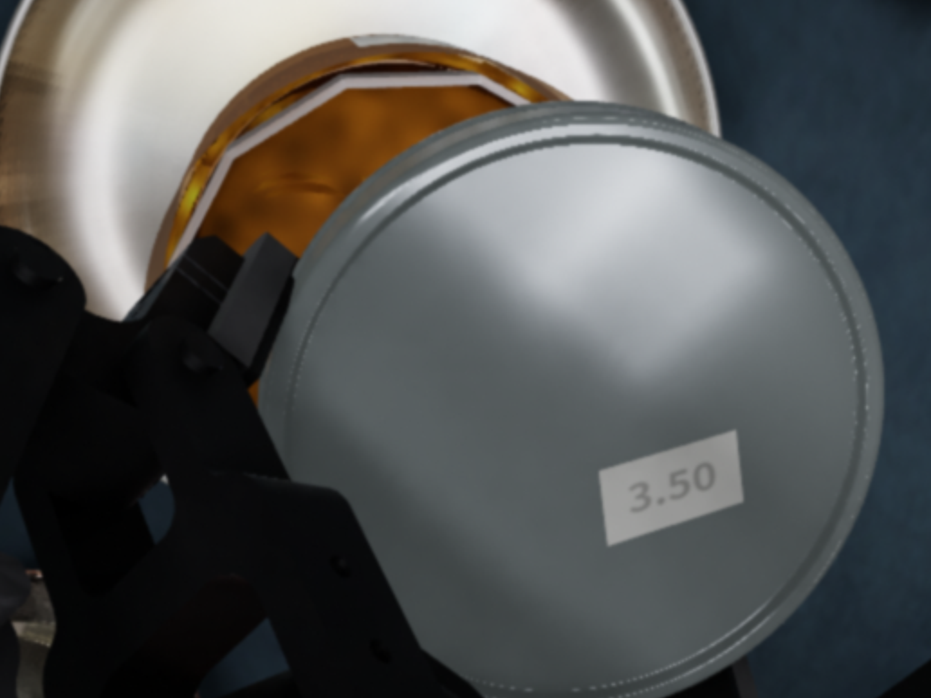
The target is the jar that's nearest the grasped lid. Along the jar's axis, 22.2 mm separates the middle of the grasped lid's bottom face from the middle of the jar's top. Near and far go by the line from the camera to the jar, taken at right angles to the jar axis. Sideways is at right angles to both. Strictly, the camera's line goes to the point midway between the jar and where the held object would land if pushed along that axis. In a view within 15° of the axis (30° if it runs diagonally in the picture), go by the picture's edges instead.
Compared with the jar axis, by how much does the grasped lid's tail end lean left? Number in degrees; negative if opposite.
0
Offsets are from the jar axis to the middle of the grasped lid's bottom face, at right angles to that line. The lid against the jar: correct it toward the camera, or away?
toward the camera
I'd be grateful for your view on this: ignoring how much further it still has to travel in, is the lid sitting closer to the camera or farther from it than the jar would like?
farther
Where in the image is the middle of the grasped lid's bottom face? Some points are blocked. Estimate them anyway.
[565, 405]
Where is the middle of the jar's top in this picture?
[421, 327]
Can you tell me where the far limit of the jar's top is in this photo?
[533, 525]
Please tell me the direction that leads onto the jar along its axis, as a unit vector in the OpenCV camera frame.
[-0.17, -0.27, 0.95]
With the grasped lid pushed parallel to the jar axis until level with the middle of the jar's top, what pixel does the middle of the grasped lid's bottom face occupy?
[534, 360]
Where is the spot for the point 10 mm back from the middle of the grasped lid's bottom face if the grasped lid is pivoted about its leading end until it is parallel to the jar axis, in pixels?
[581, 429]
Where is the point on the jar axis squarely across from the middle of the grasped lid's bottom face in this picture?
[439, 370]
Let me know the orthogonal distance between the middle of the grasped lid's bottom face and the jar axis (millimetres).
19 mm
